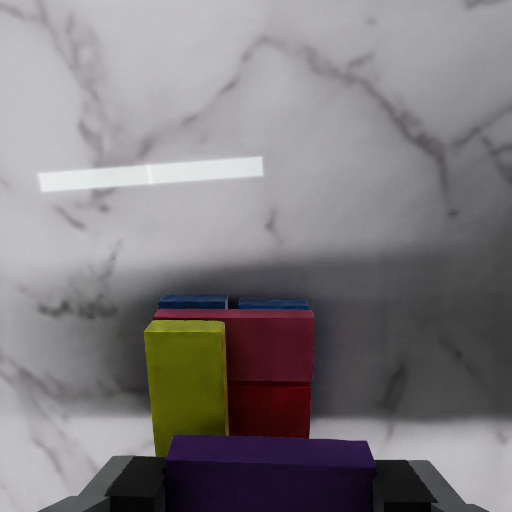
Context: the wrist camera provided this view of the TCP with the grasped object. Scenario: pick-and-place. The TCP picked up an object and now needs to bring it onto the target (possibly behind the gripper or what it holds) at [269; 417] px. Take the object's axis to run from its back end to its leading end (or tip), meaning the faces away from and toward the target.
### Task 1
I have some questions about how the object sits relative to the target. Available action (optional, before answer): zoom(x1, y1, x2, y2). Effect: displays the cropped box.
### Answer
zoom(190, 232, 470, 512)
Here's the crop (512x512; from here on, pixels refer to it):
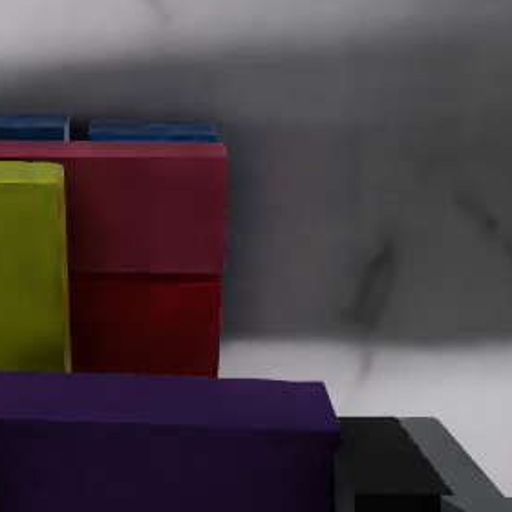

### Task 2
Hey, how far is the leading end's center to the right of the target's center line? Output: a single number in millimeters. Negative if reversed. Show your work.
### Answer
Leading end at (144, 434), target at (145, 339)
Gap along the axis ≈ 17.9 mm
Pushed straight on, it lands at (143, 337)
Its miss has a component of 1.3 px to the left
Scale that way ≈ 6.54 px/mm
Offset = 1.3 / 6.54 = 0.2 mm
Answer: -0.2

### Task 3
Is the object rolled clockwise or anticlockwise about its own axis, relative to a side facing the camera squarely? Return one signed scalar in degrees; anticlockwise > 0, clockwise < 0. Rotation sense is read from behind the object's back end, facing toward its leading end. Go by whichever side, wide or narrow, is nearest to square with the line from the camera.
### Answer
-1

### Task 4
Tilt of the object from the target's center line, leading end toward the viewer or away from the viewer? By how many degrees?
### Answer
4 degrees toward

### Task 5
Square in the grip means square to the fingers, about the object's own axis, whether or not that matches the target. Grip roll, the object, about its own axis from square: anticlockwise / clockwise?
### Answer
clockwise

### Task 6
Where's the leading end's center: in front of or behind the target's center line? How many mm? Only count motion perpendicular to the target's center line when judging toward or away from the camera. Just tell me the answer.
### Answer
0.3 mm in front

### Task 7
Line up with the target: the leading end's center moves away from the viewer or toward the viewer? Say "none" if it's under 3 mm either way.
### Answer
none

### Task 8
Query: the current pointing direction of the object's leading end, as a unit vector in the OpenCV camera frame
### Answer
[0.03, -0.30, 0.95]

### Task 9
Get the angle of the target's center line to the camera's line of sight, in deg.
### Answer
38

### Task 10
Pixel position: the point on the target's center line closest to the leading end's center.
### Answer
(145, 437)

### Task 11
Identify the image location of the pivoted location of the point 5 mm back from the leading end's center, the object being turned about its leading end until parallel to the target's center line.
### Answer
(144, 470)
